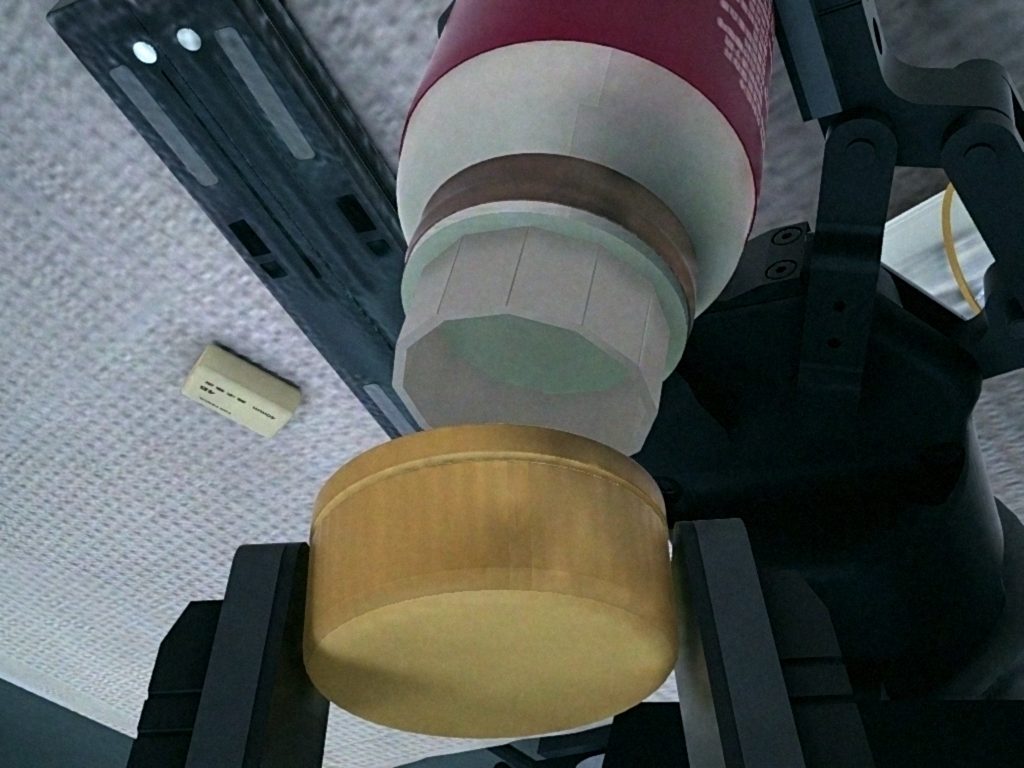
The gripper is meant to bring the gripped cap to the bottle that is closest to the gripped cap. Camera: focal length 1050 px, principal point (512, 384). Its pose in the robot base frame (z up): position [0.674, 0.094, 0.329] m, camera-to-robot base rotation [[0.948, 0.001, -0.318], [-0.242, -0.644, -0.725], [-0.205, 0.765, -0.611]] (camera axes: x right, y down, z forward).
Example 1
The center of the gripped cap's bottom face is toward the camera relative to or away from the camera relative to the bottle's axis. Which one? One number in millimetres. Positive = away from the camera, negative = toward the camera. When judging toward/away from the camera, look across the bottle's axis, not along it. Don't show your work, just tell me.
-0.8

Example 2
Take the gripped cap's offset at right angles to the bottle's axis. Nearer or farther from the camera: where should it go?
farther

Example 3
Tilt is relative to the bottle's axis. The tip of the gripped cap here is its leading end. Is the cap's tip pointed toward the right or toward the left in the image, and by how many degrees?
Toward the left, 14°

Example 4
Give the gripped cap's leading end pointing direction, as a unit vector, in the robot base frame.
[-0.22, 0.07, -0.97]

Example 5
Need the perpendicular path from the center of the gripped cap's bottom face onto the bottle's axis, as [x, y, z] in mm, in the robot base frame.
[-0.4, -0.7, 0.0]

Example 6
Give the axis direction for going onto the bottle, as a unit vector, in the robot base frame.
[0.00, 0.00, -1.00]

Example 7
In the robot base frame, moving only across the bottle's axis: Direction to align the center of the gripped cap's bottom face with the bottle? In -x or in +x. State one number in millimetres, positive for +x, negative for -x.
-0.4
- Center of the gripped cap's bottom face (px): (489, 524)
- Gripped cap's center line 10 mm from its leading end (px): (491, 604)
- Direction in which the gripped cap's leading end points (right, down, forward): [-0.03, -0.79, 0.61]
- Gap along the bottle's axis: 19.1 mm
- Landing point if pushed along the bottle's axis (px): (522, 395)
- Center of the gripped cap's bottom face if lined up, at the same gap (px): (487, 527)
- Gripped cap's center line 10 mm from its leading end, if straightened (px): (469, 602)
